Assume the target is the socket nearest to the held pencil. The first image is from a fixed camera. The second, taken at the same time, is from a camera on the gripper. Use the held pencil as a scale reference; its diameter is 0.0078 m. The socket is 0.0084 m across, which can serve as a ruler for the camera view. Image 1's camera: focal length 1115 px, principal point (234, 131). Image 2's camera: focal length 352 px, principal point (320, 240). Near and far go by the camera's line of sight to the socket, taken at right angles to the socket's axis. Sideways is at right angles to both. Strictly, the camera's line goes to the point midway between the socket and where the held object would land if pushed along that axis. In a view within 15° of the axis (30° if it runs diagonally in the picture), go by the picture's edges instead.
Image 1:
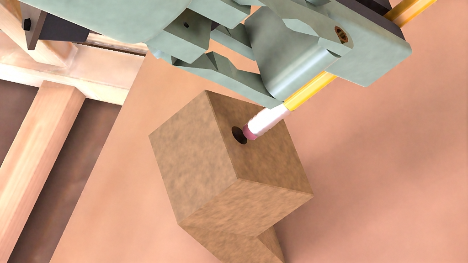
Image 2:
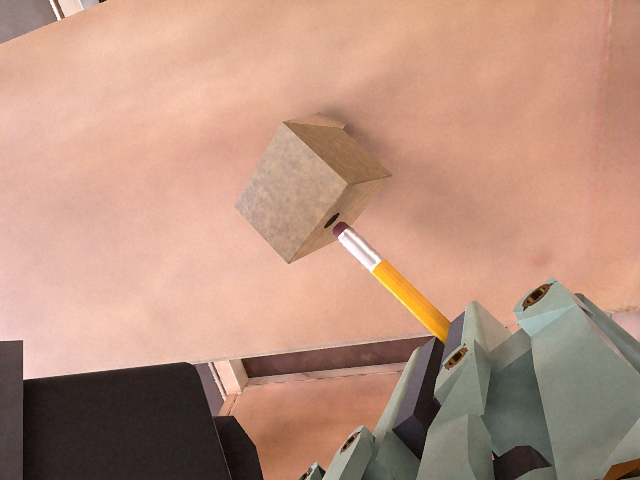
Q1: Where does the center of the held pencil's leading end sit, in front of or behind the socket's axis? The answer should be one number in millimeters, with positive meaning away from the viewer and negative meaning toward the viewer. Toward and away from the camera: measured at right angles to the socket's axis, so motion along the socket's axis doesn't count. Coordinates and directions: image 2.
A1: +1.7
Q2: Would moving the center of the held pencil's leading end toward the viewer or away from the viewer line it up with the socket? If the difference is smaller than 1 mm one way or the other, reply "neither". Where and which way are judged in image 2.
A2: Toward
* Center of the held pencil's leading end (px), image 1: (247, 134)
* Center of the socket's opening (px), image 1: (239, 135)
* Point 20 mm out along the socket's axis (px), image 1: (276, 107)
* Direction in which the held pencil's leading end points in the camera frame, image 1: [-0.69, 0.54, 0.48]
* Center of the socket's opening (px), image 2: (331, 220)
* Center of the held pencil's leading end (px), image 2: (336, 226)
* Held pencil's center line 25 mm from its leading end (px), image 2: (383, 271)
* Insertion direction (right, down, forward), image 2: [-0.69, -0.70, 0.21]
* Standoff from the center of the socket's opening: 2.5 mm
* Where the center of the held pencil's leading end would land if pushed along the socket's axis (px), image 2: (332, 221)
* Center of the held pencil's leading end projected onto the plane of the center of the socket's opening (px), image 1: (242, 137)
